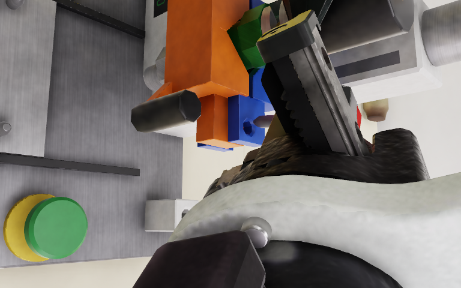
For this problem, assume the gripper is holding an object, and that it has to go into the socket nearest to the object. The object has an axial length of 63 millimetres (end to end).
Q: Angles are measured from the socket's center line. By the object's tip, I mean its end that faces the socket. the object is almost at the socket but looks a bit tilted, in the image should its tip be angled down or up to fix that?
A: its tip should be angled down.

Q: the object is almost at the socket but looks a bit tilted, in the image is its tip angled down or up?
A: its tip is angled up.

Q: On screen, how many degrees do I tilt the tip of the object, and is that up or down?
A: 6°, down

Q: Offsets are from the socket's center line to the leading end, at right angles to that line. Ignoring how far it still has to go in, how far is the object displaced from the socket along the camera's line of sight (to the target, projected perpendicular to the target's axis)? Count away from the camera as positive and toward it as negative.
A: +2.6 mm

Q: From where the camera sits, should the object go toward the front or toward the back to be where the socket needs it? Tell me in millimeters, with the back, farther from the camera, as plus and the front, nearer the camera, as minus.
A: -2.6 mm

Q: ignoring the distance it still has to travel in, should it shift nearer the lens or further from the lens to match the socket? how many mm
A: nearer the lens, 2.6 mm

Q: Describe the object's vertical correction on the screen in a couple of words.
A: Move it down

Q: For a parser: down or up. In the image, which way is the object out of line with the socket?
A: up

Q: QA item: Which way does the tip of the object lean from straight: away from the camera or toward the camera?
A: The tip leans 16° away from the camera.

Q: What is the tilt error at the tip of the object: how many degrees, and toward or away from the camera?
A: 16° away from the camera

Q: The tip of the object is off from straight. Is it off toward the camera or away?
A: away
